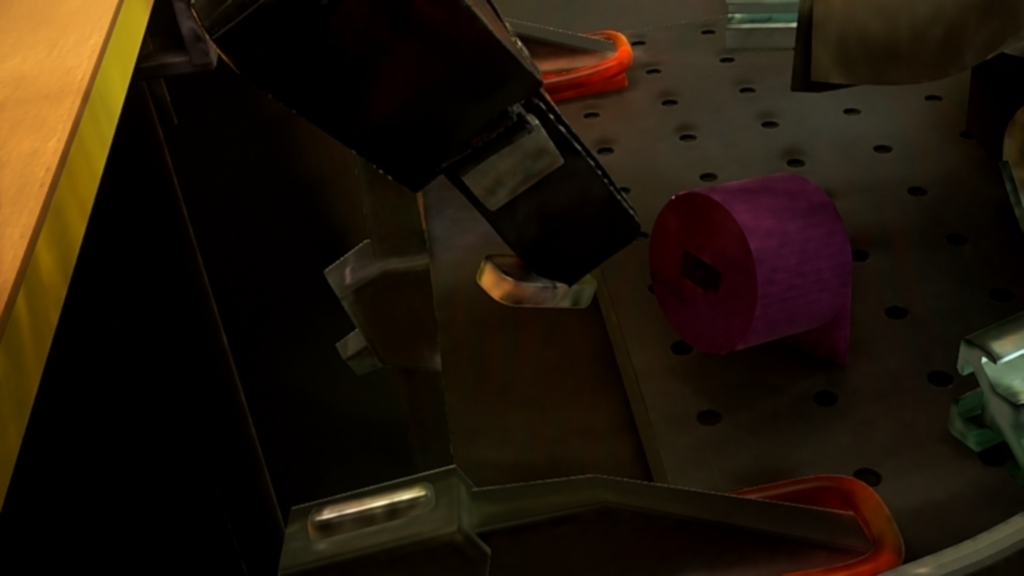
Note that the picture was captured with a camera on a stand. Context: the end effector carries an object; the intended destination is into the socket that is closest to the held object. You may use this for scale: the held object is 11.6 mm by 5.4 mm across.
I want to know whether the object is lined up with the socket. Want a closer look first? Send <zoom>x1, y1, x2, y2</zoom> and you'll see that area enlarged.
<zoom>390, 40, 800, 450</zoom>
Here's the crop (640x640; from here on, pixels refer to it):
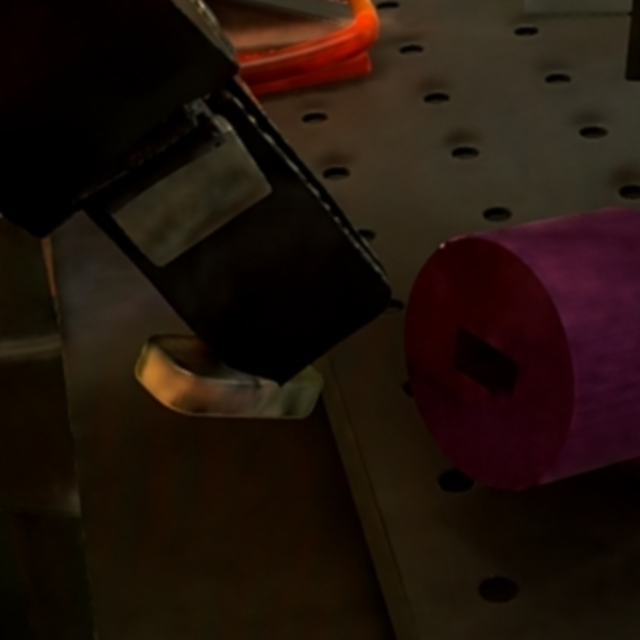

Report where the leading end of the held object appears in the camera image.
(301, 380)

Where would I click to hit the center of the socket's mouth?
(484, 364)

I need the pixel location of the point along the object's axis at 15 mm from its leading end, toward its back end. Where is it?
(218, 376)

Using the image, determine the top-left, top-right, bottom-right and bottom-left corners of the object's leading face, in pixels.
(287, 343), (332, 382), (315, 417), (271, 377)

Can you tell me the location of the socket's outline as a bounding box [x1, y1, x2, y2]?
[451, 324, 518, 405]

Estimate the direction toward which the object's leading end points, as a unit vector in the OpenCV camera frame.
[0.74, 0.03, 0.68]

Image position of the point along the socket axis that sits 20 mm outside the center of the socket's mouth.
(368, 391)

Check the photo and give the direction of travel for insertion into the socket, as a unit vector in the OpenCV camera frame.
[0.84, -0.19, 0.50]

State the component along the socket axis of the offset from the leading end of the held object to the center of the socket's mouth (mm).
27.2

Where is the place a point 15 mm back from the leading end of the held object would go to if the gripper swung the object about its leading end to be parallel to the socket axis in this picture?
(205, 402)

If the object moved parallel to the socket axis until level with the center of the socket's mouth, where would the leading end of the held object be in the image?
(461, 343)

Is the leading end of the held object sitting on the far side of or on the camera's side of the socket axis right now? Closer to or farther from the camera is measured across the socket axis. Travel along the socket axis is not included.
far side

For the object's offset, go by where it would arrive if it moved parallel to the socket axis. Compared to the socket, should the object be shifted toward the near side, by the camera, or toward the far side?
Toward the near side, 3.9 mm.

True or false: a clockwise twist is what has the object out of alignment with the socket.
True

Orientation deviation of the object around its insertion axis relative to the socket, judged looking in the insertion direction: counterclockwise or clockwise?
clockwise

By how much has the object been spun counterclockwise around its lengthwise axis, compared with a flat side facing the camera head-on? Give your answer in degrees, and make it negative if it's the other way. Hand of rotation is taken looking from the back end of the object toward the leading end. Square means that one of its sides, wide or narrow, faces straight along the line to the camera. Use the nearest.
-30

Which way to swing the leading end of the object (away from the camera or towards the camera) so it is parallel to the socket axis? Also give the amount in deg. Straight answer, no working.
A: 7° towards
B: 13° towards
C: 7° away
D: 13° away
B

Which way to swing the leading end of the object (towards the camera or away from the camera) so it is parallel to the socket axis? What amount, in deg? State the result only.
13° towards

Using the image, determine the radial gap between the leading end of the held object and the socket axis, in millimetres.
5.3
